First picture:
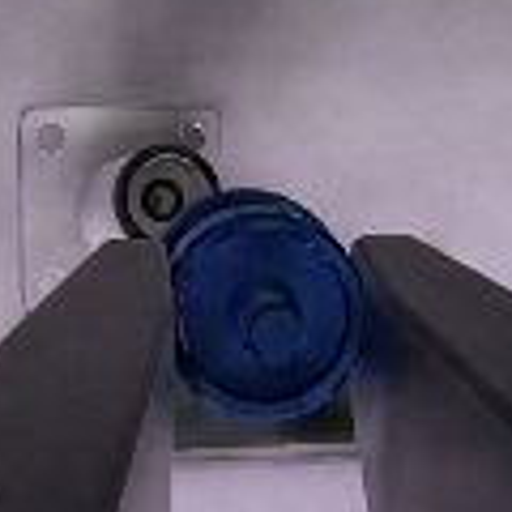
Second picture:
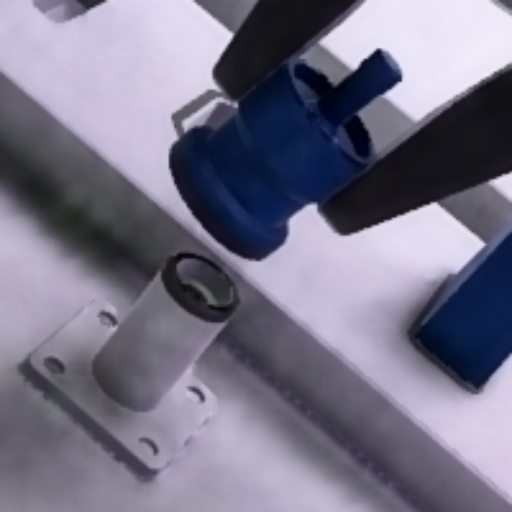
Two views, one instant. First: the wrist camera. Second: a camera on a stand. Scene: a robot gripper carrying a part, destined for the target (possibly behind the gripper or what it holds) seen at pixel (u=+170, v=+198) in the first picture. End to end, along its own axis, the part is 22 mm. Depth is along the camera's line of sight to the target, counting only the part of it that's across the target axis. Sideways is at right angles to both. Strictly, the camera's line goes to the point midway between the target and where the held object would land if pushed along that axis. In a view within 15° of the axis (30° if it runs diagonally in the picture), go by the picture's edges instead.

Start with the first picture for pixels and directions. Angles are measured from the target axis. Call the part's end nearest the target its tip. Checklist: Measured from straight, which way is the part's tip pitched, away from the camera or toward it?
The tip is pitched 13.5° away from the camera.
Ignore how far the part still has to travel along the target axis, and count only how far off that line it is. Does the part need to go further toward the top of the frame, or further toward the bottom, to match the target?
Further toward the top
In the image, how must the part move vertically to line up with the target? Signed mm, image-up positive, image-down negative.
+7 mm
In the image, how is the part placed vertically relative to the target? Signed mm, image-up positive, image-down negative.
-7 mm
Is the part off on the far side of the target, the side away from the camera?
Yes
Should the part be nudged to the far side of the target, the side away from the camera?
No
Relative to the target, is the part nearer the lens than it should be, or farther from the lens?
Farther
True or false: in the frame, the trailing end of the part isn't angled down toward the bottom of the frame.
False
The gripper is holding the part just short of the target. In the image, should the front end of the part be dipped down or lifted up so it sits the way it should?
down
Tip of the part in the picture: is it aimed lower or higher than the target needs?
higher
